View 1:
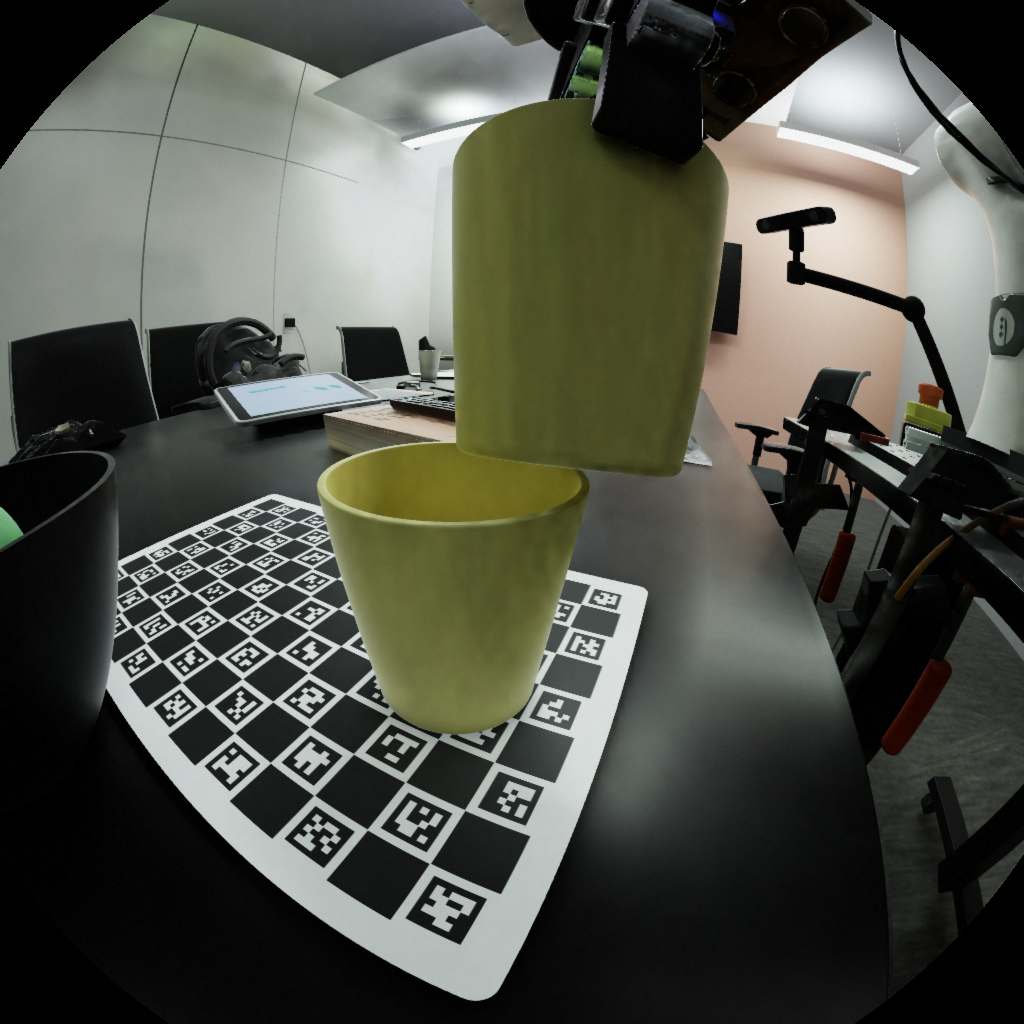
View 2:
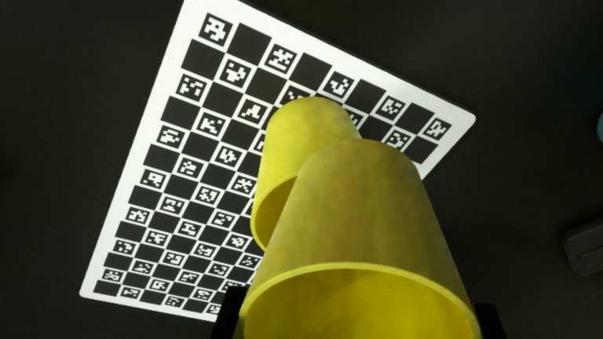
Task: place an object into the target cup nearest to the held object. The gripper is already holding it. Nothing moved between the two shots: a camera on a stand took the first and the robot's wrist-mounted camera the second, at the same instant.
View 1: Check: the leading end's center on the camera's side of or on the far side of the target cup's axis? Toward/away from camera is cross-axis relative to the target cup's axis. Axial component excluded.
Camera's side

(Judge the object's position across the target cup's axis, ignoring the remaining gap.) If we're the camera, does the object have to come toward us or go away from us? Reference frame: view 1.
away from us

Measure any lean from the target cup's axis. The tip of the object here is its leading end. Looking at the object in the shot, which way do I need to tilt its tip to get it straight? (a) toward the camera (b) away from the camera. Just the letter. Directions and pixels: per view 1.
b

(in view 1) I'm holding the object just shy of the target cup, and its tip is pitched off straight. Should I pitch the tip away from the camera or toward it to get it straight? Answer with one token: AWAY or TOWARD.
AWAY

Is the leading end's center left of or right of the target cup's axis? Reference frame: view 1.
Right

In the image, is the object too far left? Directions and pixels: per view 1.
No

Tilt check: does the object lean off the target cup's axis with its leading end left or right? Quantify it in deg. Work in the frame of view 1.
Left, 3°
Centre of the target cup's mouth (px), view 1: [453, 470]
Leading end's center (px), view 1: [568, 462]
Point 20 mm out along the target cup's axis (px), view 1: [454, 401]
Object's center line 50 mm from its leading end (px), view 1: [584, 278]
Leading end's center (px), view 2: [358, 188]
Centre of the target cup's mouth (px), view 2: [324, 222]
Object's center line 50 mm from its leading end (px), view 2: [356, 271]
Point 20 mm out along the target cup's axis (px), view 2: [330, 252]
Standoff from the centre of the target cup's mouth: 7.0 mm
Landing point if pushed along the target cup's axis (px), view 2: [355, 178]
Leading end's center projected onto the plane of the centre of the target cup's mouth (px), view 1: [565, 488]

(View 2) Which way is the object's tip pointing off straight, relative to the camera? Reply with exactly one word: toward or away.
away

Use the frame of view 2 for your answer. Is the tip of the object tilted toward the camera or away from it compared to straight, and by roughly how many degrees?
Away from the camera, 6°

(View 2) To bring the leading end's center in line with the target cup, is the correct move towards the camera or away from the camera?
Away

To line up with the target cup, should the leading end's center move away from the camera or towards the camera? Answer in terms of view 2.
Away
